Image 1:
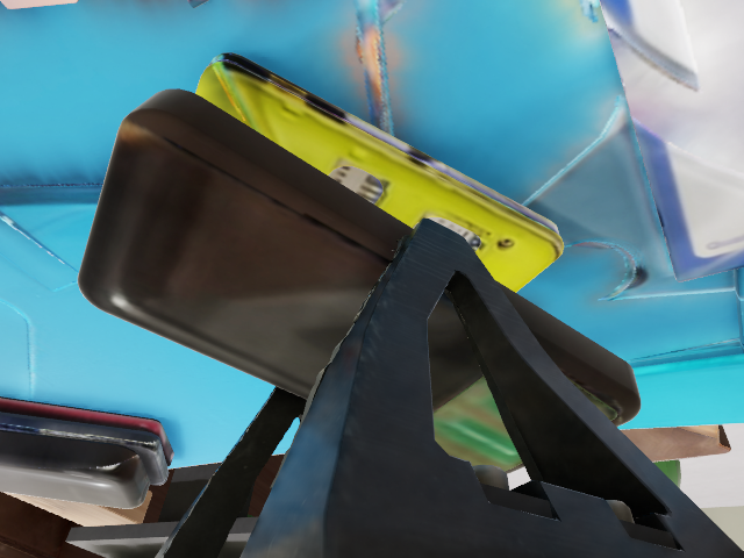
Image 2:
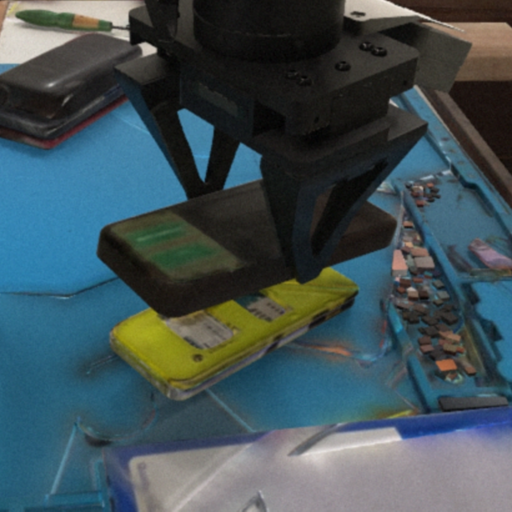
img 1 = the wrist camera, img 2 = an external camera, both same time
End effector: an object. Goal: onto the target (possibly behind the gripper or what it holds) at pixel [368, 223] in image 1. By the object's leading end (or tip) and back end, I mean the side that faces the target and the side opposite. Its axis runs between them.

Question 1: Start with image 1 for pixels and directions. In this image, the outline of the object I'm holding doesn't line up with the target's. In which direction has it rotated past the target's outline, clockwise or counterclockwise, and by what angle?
Clockwise, 4°.
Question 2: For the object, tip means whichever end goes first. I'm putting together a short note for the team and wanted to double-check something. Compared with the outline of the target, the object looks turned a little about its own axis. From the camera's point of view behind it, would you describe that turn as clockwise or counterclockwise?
Clockwise
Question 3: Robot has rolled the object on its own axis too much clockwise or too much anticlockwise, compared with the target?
clockwise
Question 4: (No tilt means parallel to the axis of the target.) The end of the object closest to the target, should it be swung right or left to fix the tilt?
It should be swung left.
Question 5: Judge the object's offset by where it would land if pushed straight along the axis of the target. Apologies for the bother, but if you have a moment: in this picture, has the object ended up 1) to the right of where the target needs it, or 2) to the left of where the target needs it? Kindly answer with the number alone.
1
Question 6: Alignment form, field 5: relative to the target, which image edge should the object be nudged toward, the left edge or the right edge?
Left edge
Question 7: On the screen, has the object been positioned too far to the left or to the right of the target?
It has been positioned too far to the right.
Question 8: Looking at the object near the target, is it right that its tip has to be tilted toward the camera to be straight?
Yes
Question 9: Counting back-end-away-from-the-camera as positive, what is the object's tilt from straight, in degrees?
-4 degrees
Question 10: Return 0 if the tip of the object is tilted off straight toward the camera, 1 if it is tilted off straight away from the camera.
1
